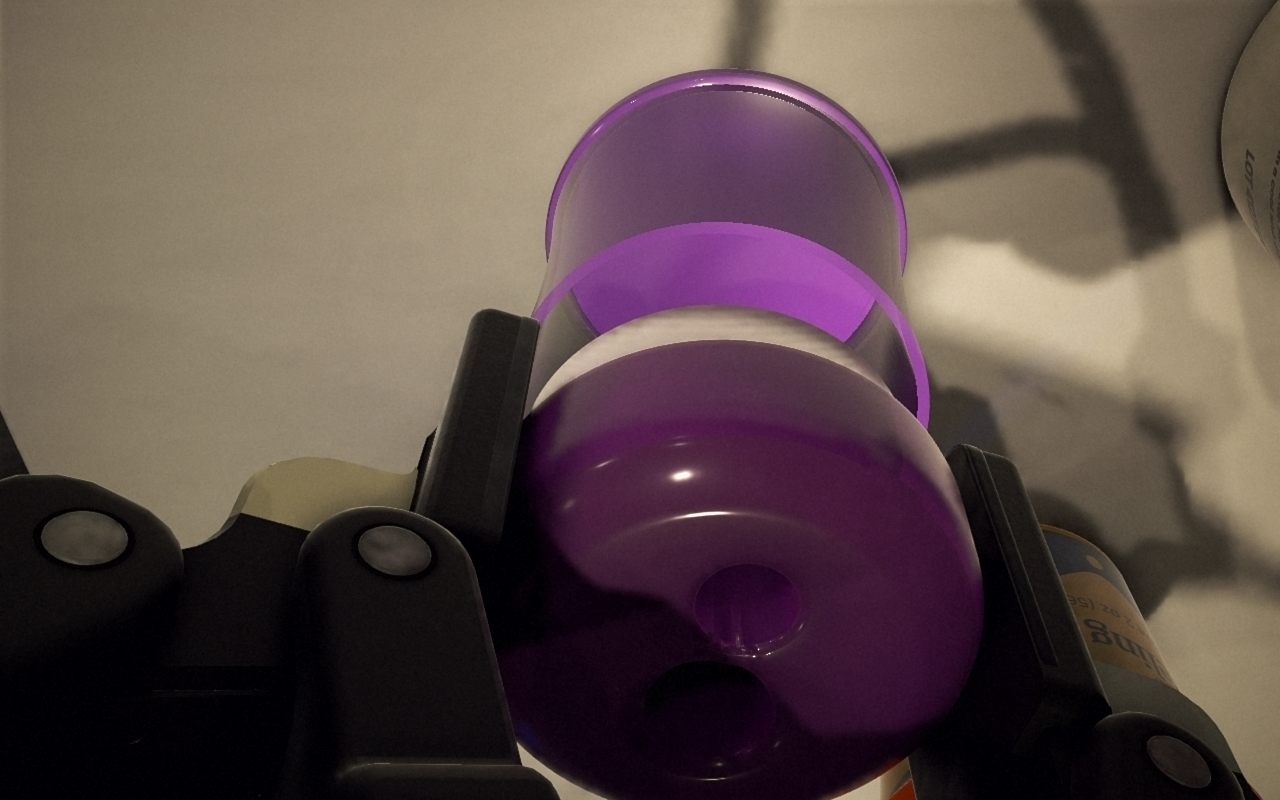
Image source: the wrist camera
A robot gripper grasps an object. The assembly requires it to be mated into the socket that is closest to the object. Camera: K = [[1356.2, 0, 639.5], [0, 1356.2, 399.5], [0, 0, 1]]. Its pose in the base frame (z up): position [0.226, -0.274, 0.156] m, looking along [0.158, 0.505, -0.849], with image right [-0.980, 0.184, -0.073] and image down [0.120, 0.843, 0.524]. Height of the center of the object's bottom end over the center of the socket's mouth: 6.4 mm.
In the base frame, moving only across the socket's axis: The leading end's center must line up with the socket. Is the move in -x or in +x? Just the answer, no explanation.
-x
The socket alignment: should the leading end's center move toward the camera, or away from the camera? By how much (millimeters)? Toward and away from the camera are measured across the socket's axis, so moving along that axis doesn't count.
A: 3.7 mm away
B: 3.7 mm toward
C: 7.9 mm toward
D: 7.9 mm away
B
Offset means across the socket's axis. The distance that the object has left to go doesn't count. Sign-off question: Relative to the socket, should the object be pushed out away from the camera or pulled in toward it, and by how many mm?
In toward the camera, 3.7 mm
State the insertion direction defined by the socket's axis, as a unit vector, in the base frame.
[0.00, 0.00, -1.00]
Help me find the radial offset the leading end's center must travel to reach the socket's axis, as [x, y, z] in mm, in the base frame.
[-0.8, -3.6, 0.0]
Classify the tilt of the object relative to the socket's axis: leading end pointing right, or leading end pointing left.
Left
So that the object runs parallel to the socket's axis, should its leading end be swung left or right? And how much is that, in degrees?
Right, 3°
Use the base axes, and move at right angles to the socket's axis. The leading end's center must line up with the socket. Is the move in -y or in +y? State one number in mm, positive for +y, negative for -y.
-3.6
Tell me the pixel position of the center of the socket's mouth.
(717, 414)
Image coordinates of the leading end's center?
(713, 478)
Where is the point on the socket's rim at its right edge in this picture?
(917, 423)
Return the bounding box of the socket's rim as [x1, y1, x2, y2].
[521, 233, 917, 569]
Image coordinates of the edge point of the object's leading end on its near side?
(721, 303)
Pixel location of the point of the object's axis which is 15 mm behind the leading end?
(717, 572)
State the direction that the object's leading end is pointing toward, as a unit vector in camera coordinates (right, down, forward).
[0.02, -0.52, 0.85]
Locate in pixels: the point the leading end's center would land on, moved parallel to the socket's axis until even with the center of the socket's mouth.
(715, 444)
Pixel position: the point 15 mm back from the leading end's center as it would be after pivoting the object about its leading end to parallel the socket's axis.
(709, 572)
